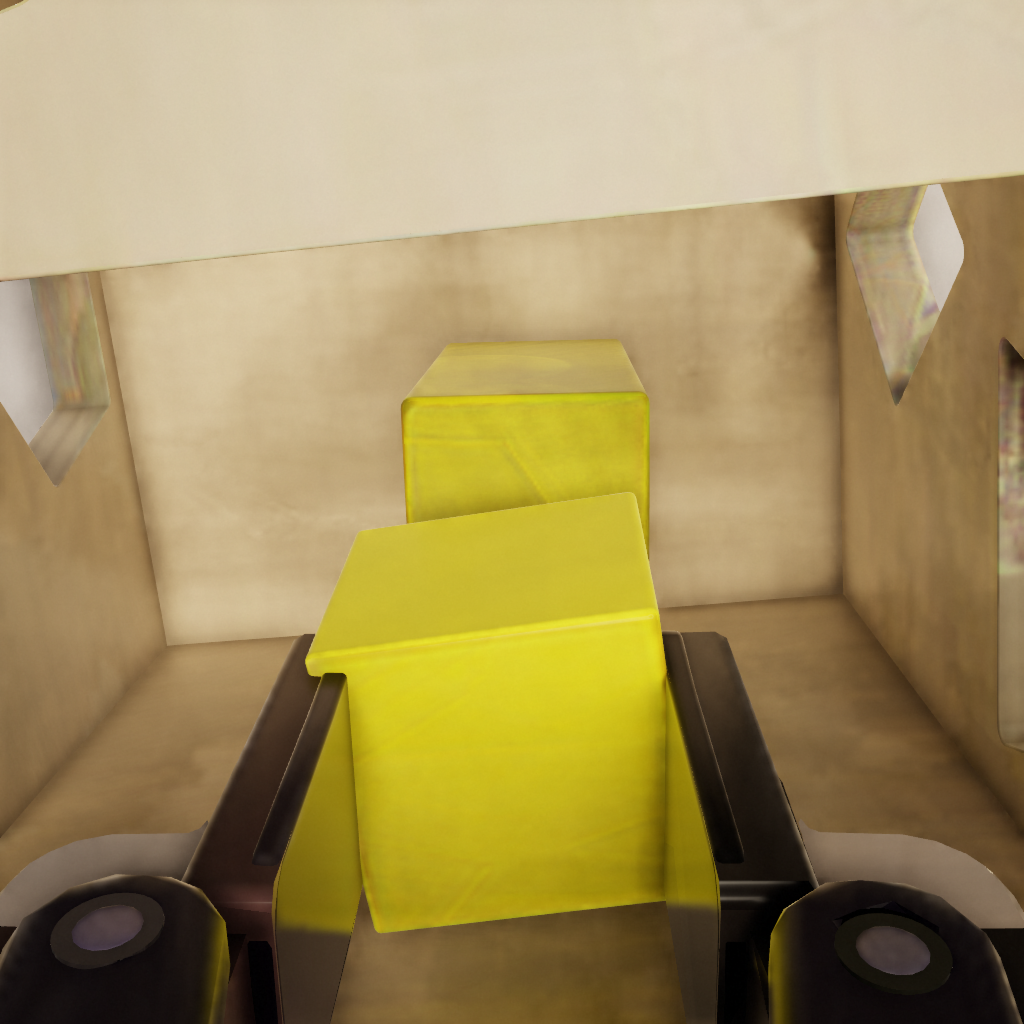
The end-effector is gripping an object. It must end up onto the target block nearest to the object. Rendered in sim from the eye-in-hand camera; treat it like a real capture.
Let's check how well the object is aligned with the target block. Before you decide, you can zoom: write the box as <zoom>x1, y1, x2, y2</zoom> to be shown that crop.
<zoom>200, 340, 760, 900</zoom>
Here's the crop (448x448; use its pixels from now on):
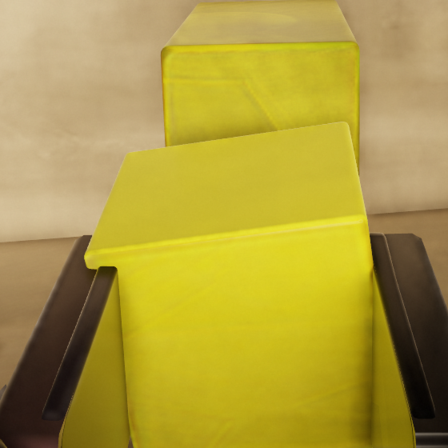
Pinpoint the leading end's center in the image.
(253, 234)
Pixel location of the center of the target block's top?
(261, 141)
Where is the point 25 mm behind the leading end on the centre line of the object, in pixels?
(247, 340)
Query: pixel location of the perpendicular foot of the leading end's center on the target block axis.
(259, 170)
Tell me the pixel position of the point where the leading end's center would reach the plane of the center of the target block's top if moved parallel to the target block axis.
(256, 198)
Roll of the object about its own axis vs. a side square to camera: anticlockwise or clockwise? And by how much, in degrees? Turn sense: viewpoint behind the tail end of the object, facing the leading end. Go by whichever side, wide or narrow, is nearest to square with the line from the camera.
anticlockwise, 12 degrees
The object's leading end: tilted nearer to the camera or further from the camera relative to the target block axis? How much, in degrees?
nearer, 6 degrees
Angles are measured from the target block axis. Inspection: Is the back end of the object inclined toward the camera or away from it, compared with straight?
The back end is inclined 6° away from the camera.
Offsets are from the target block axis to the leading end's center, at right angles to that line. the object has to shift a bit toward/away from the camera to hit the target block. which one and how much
toward, 9 mm
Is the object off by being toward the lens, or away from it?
Away from the lens, 9 mm.
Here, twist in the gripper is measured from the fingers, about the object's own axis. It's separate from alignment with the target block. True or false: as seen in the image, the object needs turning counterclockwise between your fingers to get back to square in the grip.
False
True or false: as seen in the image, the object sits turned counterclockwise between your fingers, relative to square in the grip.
True
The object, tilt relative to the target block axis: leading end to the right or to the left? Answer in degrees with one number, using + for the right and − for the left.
-1
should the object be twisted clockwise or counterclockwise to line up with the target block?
clockwise
